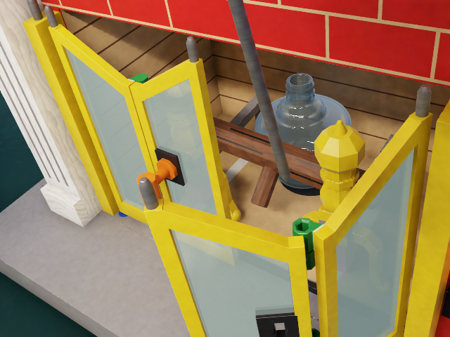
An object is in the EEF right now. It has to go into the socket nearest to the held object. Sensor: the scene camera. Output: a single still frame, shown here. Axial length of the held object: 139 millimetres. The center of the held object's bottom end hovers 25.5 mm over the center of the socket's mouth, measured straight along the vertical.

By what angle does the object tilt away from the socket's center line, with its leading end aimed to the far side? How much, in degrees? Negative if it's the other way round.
+2.9
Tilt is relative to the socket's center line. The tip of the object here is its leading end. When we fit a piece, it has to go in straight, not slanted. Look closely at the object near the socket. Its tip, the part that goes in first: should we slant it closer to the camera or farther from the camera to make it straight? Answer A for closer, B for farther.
A
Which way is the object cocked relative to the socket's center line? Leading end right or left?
right
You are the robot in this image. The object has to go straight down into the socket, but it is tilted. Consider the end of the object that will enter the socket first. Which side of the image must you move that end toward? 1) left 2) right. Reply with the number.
1
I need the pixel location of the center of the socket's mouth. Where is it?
(303, 225)
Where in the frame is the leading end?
(287, 180)
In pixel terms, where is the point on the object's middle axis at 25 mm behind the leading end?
(272, 130)
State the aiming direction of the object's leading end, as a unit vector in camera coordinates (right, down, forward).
[0.27, 0.69, 0.67]
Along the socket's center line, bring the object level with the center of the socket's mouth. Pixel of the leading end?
(291, 227)
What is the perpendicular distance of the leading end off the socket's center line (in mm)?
5
